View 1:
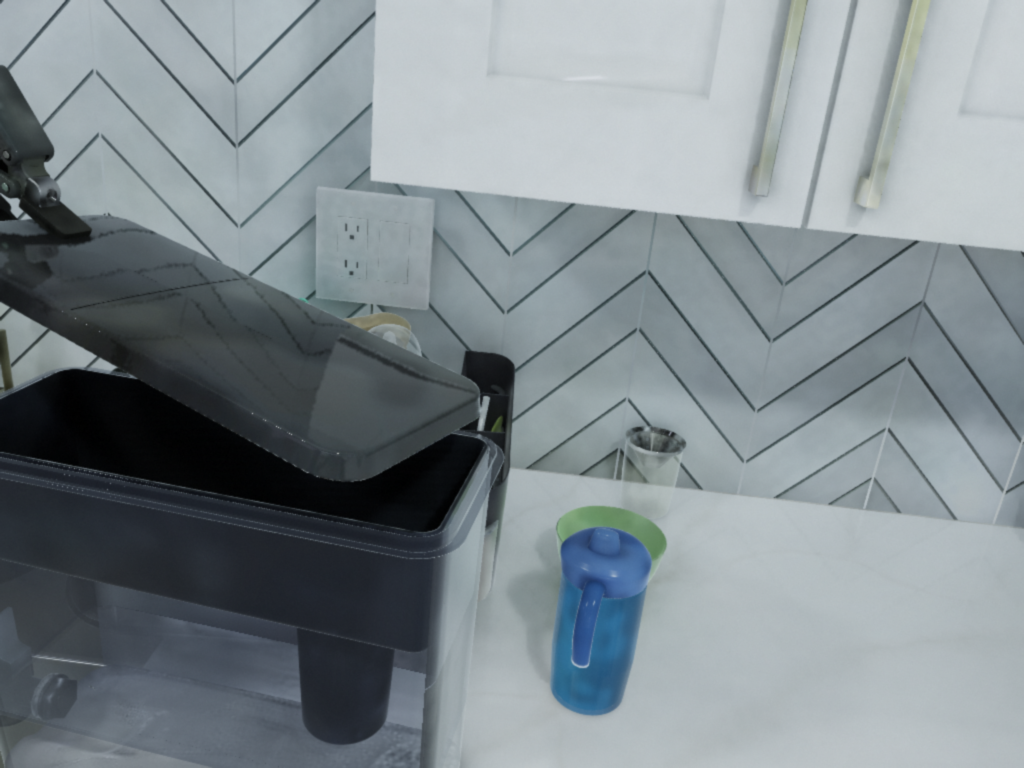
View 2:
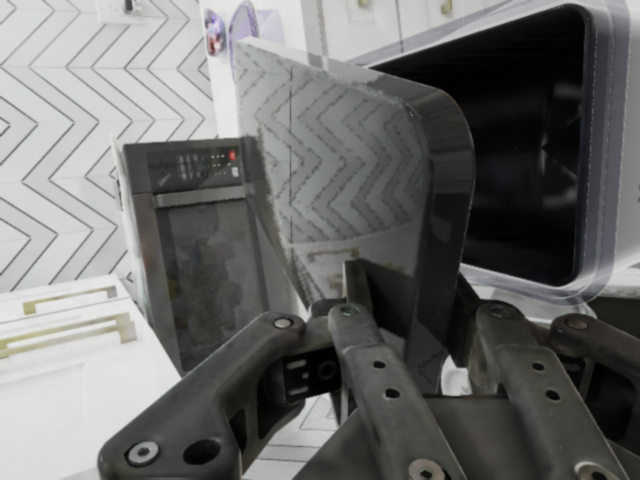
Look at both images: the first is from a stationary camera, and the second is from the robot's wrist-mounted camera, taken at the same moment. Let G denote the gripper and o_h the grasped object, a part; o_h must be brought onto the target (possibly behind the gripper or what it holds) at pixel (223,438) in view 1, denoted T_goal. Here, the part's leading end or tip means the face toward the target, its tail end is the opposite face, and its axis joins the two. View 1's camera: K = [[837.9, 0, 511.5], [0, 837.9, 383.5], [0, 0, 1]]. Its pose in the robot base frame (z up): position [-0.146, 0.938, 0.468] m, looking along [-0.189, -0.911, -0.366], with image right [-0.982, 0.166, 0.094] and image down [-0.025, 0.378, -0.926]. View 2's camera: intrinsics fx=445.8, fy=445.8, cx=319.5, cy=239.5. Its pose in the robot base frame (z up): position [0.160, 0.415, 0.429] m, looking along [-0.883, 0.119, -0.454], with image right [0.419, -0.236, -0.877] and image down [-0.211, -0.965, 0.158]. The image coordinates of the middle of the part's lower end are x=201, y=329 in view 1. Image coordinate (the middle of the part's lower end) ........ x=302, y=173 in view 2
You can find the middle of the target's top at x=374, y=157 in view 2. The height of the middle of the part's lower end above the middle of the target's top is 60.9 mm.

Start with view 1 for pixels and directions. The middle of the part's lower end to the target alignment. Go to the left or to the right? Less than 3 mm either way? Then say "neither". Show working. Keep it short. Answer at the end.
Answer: Leading end at x=201, y=329, target at x=223, y=438
Gap along the axis ≈ 60.9 mm
Pushed straight on, it lands at x=206, y=431
Its miss has a component of 16.9 px to the left
Scale that way ≈ 1.88 px/mm
Offset = 16.9 / 1.88 = 9.0 mm
Answer: Right
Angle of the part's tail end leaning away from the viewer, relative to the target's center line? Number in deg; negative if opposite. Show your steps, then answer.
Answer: Leading end at x=201, y=329
10 mm back along its center line: x=204, y=312
If it were straight, that would be at x=201, y=312
The difference has a component of 0.4 px toward the viewer
At about 0.56 px/mm, that's 0.4 / 0.56 = 0.7 mm
Its tail end leans asin(0.7 / 10) = 4° that way, so its leading end points away from the viewer
Answer: -4
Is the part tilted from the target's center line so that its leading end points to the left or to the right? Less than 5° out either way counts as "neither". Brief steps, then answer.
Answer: Leading end at x=201, y=329
10 mm back along its center line: x=204, y=312
If it were straight, that would be at x=201, y=312
The difference has a component of 3.0 px to the right
At about 1.98 px/mm, that's 3.0 / 1.98 = 1.5 mm
Its tail end leans asin(1.5 / 10) = 9° that way, so its leading end points to the left
Answer: Left
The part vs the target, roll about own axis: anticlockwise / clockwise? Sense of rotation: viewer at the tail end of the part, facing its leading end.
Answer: Clockwise
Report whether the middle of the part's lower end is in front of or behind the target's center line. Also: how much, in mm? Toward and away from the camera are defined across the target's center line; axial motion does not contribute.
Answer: 10.6 mm behind
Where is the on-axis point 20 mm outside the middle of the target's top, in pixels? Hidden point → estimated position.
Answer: x=222, y=406
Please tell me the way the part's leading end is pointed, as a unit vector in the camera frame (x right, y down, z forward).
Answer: [-0.26, 0.89, 0.38]
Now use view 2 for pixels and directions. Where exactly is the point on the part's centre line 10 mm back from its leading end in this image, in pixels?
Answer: x=285, y=174
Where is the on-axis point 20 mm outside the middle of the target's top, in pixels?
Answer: x=349, y=159
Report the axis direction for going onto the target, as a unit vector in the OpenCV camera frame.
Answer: [0.88, -0.16, 0.45]
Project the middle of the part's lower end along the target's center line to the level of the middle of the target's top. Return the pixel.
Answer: x=386, y=164
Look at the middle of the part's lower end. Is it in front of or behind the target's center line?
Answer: In front
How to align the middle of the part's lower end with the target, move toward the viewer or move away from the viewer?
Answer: Away
